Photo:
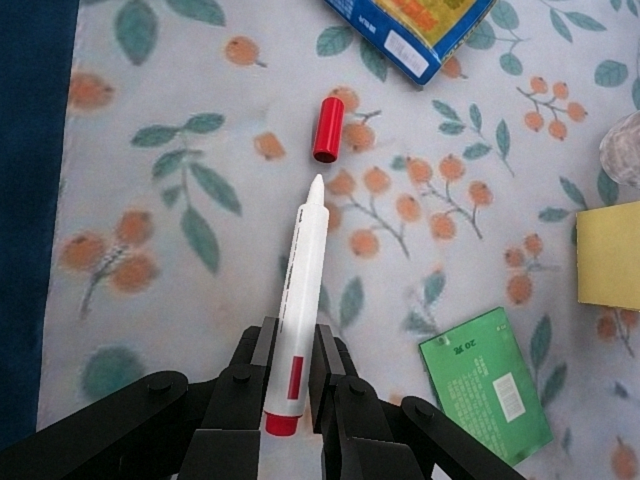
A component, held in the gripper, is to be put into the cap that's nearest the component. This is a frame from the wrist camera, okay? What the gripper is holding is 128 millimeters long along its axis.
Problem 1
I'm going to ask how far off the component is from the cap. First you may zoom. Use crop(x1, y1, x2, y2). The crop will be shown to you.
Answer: crop(260, 130, 360, 230)
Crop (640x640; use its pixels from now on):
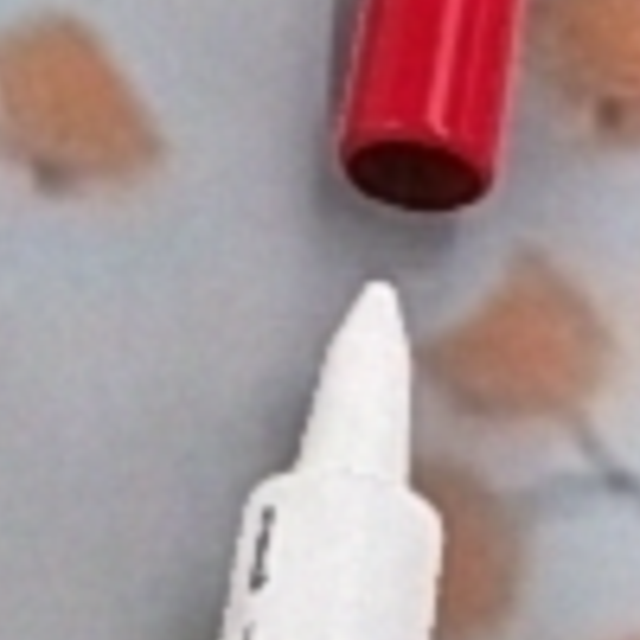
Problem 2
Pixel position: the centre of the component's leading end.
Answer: (379, 291)
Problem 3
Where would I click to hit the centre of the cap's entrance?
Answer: (414, 177)
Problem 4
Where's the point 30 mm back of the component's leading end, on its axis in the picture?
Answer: (338, 559)
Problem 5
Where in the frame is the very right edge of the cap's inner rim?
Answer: (482, 189)
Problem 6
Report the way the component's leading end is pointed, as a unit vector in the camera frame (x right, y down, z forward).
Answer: [0.12, -0.91, 0.40]
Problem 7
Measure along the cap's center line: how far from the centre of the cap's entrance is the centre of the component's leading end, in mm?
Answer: 13.4 mm
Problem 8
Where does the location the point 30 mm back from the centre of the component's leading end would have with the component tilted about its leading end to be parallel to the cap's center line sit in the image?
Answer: (331, 590)
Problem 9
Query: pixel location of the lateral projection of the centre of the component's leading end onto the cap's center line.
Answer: (394, 303)
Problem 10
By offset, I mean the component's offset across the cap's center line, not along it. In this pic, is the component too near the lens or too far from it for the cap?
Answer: Too near
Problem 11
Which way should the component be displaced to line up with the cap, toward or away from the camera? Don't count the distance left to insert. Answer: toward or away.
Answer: away
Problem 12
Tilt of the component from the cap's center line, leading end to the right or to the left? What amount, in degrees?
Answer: 0°
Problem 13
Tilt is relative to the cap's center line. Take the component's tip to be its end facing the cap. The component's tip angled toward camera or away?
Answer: away
